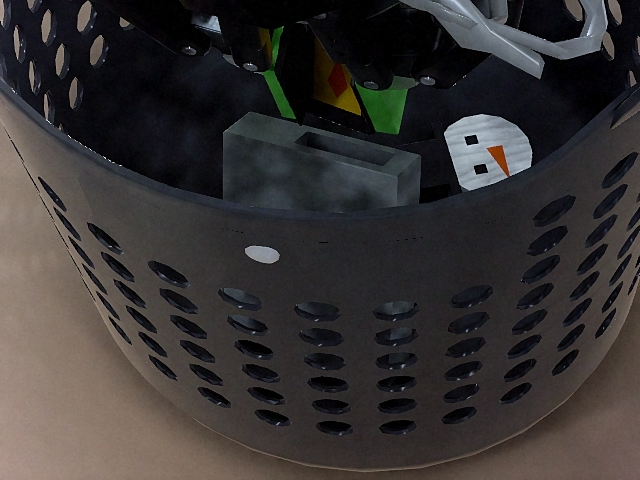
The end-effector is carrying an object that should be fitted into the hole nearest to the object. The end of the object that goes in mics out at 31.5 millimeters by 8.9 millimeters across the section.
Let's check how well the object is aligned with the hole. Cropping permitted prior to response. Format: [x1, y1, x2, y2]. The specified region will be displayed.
[240, 10, 450, 220]
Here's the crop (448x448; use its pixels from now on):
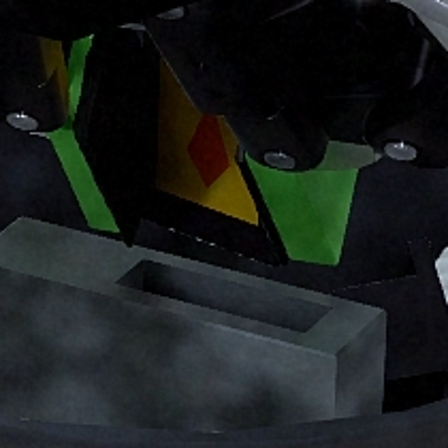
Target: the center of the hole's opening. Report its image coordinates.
[223, 295]
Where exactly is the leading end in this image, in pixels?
[221, 234]
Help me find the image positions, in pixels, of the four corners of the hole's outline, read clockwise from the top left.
[113, 283], [143, 258], [333, 307], [304, 333]
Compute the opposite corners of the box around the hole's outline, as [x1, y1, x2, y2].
[113, 258, 333, 333]
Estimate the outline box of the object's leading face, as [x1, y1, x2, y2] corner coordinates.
[135, 200, 307, 269]
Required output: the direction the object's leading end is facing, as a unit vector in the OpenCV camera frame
[-0.03, 0.87, 0.48]
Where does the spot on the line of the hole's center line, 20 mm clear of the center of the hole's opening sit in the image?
[226, 175]
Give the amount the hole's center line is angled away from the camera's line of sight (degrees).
63
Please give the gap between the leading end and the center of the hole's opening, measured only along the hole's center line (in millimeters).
10.3
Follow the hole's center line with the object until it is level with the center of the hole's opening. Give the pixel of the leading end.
[219, 295]
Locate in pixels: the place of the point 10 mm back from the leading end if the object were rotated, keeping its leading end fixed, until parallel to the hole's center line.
[222, 174]
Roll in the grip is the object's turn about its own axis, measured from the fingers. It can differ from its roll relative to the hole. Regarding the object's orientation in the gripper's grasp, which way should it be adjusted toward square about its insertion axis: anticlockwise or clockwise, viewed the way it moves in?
Anticlockwise
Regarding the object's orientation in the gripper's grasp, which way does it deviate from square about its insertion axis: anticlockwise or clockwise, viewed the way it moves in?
Clockwise
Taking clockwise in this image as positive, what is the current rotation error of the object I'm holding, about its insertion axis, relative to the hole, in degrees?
+10°
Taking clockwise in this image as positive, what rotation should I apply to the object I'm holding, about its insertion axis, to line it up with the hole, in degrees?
-10°
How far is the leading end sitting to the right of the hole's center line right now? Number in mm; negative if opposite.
-0.6
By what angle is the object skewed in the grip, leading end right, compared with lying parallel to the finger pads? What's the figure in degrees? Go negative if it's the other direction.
0
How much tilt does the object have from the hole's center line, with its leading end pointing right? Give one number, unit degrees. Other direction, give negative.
-1
